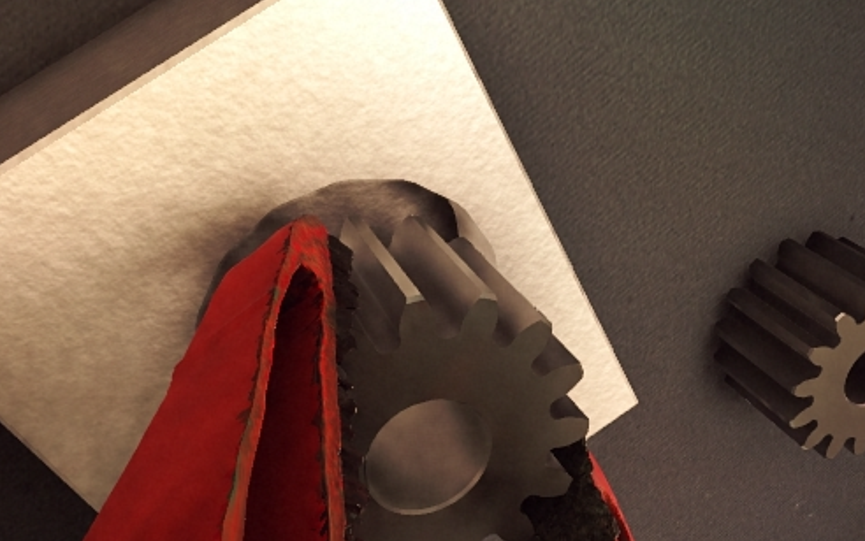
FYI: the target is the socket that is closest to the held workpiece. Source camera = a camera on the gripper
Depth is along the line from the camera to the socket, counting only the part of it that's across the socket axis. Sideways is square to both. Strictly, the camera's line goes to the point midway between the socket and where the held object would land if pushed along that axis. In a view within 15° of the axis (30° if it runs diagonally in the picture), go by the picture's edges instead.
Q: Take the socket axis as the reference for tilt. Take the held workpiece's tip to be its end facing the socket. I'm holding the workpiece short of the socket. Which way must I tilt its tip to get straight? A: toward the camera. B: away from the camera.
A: A
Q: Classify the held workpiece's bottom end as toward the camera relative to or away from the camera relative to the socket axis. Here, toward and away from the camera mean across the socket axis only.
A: Away
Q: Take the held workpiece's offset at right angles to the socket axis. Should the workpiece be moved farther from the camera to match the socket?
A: No
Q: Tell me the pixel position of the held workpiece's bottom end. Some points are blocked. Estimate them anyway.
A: [367, 352]
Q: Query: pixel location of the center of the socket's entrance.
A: [356, 326]
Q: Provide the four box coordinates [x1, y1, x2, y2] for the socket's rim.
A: [196, 179, 499, 457]
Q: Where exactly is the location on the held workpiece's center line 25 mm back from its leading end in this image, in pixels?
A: [428, 456]
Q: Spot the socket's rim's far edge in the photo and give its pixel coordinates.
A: [417, 430]
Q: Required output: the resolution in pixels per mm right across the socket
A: 7.1
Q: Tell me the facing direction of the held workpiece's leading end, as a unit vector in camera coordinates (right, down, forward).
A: [-0.32, -0.34, 0.88]
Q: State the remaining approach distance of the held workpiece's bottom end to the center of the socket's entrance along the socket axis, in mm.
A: 3 mm
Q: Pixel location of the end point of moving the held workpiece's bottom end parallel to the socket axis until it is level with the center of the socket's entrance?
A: [362, 343]
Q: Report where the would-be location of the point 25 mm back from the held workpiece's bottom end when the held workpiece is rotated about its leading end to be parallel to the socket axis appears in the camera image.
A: [432, 463]
